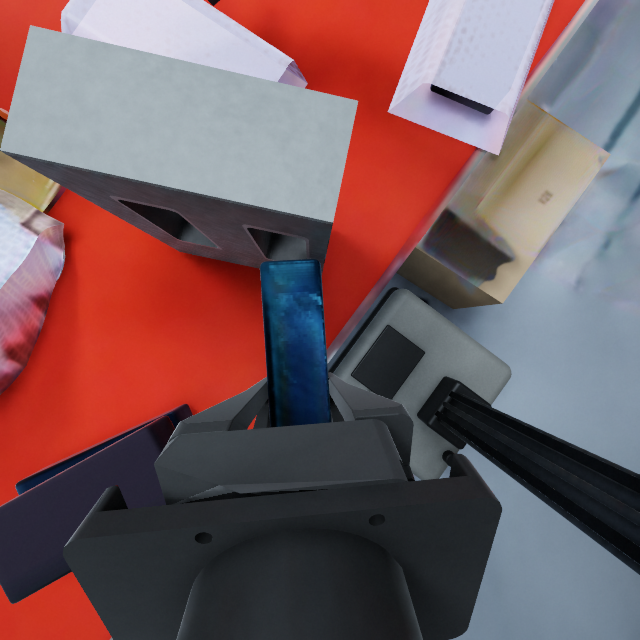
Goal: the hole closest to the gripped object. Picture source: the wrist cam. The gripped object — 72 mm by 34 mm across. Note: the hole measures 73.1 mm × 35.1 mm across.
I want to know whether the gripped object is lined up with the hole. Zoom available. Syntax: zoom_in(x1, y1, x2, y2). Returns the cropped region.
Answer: zoom_in(140, 150, 420, 430)
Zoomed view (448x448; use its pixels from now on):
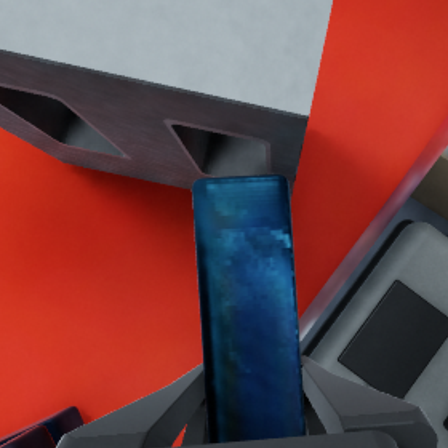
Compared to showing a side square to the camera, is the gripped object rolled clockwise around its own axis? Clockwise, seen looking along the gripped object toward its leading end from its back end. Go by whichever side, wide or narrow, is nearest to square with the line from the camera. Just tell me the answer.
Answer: No
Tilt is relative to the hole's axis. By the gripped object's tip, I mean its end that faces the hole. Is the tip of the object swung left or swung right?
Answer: It's swung left.
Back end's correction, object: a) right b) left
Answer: b
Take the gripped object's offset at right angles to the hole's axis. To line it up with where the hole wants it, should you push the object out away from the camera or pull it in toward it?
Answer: Push out
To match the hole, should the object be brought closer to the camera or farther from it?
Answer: Farther
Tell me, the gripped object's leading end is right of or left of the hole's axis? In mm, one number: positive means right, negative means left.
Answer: 9.7
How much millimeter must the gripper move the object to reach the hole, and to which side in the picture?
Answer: 9.7 mm to the left
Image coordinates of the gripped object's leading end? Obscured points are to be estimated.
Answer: (244, 193)
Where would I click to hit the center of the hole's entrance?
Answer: (228, 161)
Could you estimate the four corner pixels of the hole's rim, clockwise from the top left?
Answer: (168, 122), (265, 143), (267, 187), (202, 173)
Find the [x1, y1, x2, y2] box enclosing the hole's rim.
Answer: [168, 122, 267, 187]
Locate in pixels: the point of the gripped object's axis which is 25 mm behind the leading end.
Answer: (248, 252)
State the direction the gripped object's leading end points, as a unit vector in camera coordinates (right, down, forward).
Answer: [-0.07, -1.00, 0.00]
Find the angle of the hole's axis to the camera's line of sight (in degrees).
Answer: 76.1
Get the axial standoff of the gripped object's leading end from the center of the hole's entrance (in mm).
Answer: 14.2
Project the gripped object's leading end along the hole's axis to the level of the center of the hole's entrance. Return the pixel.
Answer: (251, 160)
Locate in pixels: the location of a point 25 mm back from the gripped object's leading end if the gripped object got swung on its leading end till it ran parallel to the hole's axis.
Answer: (232, 251)
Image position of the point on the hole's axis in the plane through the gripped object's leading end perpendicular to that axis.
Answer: (221, 192)
